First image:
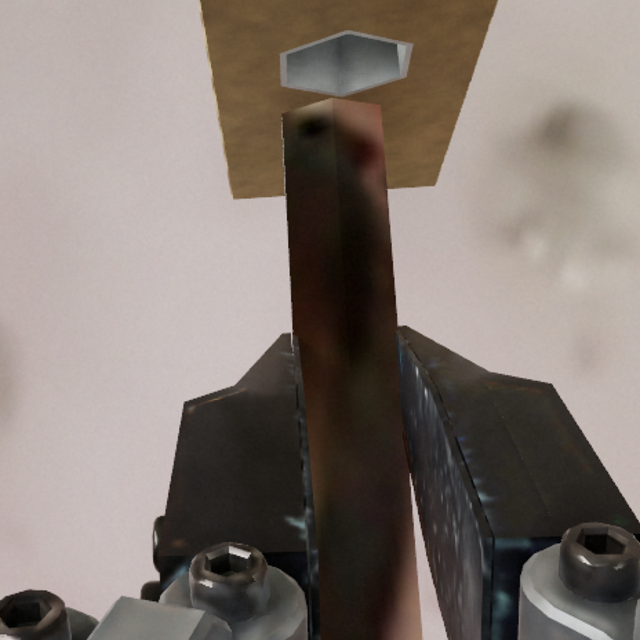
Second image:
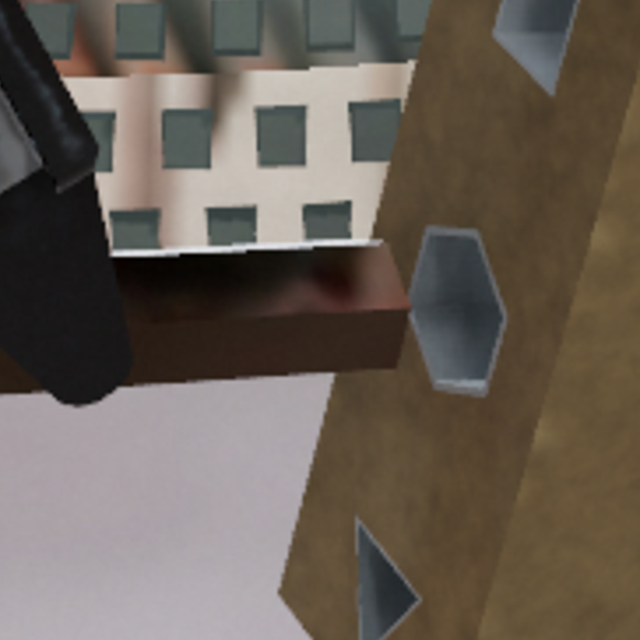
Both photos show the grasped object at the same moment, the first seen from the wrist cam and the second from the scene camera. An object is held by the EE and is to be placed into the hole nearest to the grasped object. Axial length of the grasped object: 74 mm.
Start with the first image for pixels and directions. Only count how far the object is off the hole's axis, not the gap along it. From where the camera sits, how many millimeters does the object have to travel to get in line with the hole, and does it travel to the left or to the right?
2.7 mm, to the right

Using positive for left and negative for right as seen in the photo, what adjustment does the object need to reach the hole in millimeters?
-2.7 mm

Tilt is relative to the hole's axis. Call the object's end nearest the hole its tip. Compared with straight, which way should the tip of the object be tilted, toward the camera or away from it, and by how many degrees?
Away from the camera, 2.0°

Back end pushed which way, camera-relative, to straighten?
Toward the camera.
